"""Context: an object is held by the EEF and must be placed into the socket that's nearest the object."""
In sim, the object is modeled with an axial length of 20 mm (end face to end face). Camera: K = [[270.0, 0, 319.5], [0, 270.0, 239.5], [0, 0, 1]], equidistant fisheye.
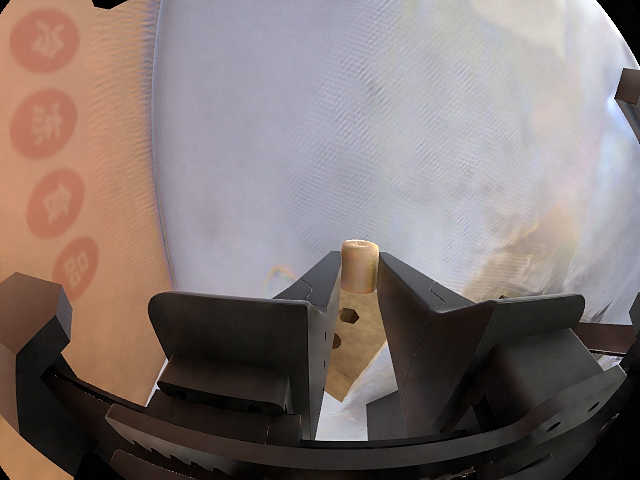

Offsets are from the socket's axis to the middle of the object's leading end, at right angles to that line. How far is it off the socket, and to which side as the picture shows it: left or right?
6.6 mm to the right
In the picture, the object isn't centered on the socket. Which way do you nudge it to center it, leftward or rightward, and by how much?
Leftward, 6.6 mm
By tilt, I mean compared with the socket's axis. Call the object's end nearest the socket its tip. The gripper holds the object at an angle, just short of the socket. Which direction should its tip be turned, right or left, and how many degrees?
Left, 12 degrees
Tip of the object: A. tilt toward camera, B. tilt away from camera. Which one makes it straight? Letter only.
B
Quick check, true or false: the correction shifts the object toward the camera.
True
